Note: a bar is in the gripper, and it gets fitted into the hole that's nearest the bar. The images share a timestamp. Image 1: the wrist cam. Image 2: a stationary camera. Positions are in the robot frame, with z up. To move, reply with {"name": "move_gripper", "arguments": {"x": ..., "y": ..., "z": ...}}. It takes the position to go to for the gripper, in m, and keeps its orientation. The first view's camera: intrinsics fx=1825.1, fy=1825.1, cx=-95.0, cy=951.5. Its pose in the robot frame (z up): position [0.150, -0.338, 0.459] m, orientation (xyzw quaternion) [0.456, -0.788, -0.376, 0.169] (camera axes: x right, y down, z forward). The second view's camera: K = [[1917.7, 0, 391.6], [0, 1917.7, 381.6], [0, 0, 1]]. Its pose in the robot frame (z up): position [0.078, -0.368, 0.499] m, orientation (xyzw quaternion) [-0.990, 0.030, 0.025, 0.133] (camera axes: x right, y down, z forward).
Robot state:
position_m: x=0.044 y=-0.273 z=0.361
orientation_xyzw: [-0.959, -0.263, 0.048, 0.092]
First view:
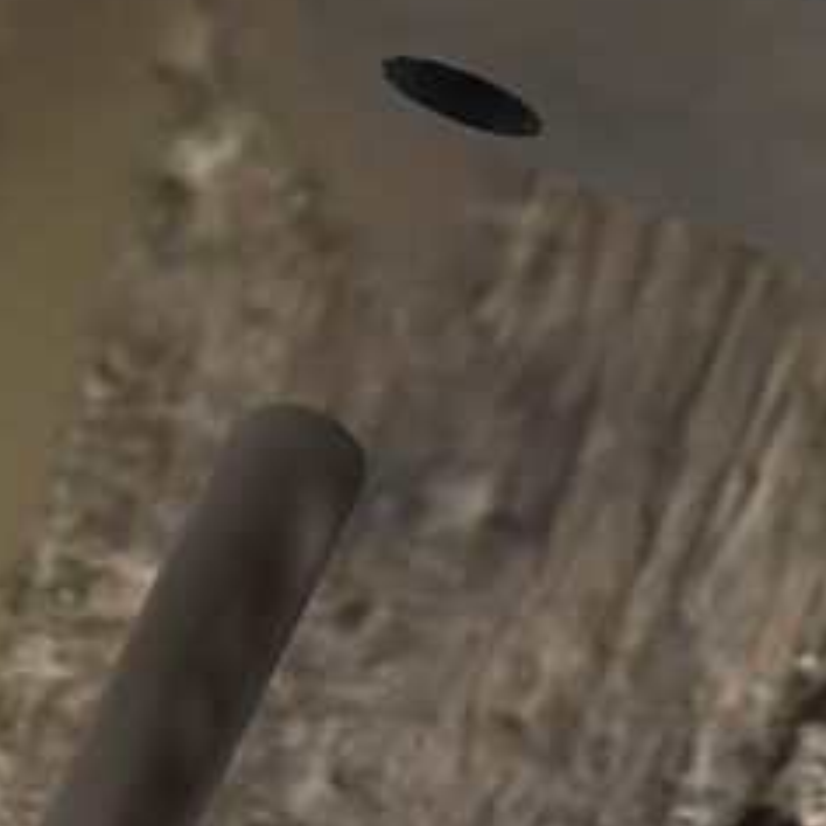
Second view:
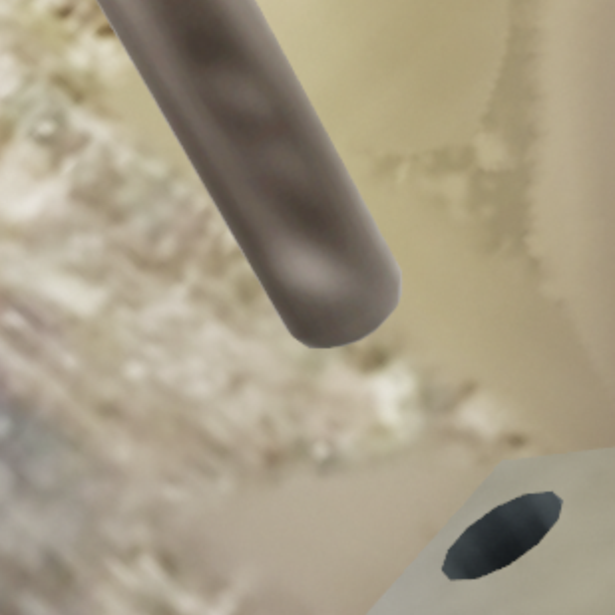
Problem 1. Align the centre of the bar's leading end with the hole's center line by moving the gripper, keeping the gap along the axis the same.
{"name": "move_gripper", "arguments": {"x": 0.044, "y": -0.273, "z": 0.361}}
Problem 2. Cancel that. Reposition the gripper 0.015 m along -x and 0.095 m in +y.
{"name": "move_gripper", "arguments": {"x": 0.029, "y": -0.178, "z": 0.361}}
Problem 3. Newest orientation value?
[-0.959, -0.263, 0.048, 0.092]
